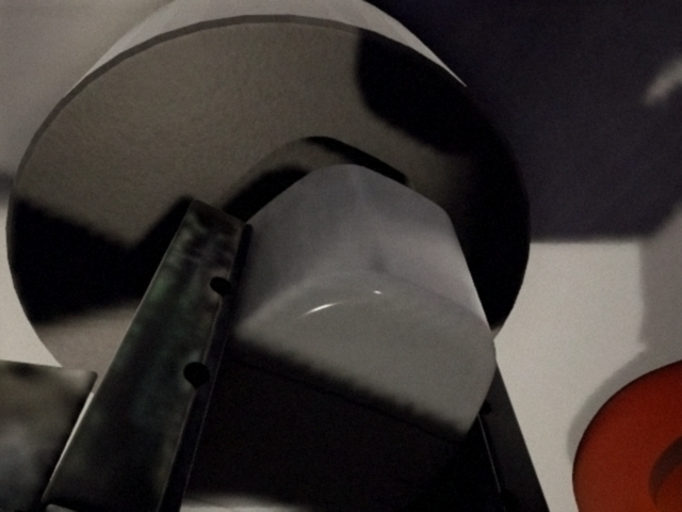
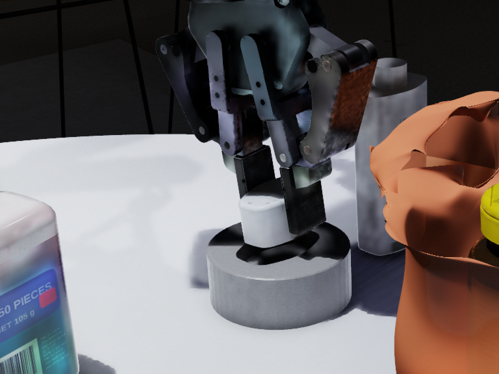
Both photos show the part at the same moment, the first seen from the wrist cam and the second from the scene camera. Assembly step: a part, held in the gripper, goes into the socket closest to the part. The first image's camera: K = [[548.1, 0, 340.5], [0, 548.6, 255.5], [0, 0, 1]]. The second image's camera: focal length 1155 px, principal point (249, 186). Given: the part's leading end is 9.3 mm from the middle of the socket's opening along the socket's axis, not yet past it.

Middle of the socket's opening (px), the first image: (284, 287)
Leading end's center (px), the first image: (308, 318)
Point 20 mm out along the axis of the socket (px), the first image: (288, 387)
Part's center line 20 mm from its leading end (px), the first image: (302, 441)
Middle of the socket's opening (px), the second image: (278, 245)
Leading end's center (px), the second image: (283, 228)
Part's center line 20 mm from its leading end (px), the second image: (278, 194)
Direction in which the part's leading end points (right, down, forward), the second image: [0.15, 0.92, 0.37]
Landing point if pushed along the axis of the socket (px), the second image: (284, 244)
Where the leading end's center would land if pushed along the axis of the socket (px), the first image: (304, 278)

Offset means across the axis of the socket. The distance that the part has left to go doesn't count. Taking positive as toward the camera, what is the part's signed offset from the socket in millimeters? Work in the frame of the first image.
+1.5 mm

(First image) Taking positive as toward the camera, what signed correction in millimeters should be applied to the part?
-1.5 mm

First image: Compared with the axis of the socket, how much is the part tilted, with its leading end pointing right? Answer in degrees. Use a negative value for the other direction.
5

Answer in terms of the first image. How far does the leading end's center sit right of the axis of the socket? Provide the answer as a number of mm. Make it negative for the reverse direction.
3.2

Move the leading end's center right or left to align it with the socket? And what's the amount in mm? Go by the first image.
Left, 3.2 mm

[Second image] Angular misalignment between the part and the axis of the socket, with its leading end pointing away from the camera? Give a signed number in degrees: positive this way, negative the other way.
-2

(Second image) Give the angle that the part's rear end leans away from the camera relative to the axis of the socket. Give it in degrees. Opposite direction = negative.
2

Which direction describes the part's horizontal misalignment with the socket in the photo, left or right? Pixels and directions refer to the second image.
Right

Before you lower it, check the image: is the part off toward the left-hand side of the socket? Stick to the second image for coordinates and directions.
No

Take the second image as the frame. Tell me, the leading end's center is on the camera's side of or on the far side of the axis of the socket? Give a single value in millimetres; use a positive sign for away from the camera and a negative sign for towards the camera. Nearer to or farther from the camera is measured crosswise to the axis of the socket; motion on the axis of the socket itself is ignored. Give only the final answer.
0.7

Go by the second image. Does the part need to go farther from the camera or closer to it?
Closer to the camera, by 0.7 mm.
